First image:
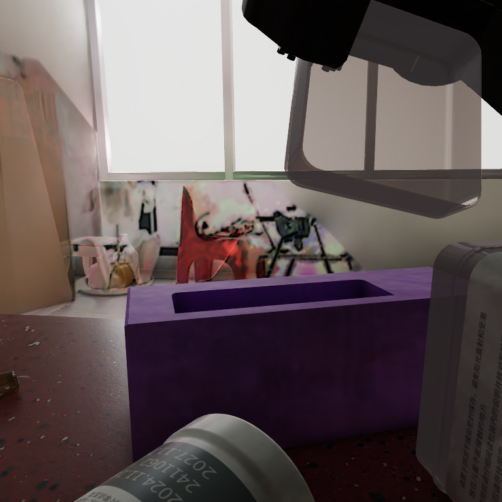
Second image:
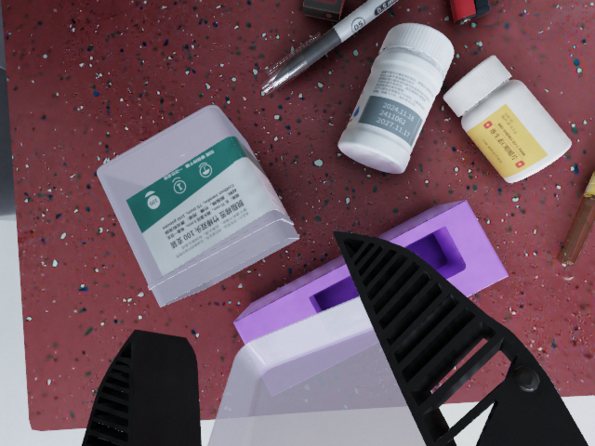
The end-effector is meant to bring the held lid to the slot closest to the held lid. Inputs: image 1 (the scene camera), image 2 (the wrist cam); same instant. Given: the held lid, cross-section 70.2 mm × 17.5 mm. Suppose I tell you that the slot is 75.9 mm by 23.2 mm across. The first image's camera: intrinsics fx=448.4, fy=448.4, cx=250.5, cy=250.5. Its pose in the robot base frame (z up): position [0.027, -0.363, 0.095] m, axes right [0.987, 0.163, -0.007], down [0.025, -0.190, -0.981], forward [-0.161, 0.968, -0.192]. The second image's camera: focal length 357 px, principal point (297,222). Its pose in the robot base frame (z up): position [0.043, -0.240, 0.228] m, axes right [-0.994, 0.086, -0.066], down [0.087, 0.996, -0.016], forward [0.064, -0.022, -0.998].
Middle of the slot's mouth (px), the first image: (280,294)
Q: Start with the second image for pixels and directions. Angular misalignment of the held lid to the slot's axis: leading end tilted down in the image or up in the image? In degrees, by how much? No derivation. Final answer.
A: Up, 26°
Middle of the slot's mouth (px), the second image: (387,282)
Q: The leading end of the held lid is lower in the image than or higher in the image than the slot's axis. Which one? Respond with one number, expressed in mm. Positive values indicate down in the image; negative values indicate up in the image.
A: 14.8
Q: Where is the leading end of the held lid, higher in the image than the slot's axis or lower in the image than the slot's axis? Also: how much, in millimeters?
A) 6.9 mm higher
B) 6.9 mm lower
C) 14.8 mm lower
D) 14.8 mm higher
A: C
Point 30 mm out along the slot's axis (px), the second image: (401,294)
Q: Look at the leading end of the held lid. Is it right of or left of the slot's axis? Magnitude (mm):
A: Left, 32.8 mm
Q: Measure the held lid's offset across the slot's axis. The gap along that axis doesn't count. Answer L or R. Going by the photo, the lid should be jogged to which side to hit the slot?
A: R
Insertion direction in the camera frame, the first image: [0.01, 0.98, 0.19]
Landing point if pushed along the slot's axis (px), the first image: (376,288)
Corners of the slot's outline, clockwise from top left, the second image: (308,297), (445,225), (468,267), (330,339)
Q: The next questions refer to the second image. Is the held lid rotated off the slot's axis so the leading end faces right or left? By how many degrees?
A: Right, 1°
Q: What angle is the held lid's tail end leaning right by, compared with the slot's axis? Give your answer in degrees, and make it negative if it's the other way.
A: -1
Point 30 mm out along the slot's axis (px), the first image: (281,209)
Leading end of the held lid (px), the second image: (320,330)
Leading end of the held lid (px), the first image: (380,198)
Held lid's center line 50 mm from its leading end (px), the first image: (388,76)
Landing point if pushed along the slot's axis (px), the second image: (320,312)
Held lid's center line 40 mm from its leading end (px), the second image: (317,423)
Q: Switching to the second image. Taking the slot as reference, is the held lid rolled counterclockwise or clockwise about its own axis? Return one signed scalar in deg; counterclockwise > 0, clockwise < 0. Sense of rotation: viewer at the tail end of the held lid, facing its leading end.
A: 0
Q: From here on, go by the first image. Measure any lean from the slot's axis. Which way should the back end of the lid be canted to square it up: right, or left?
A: It should be canted left.
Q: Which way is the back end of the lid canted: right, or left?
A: It's canted right.
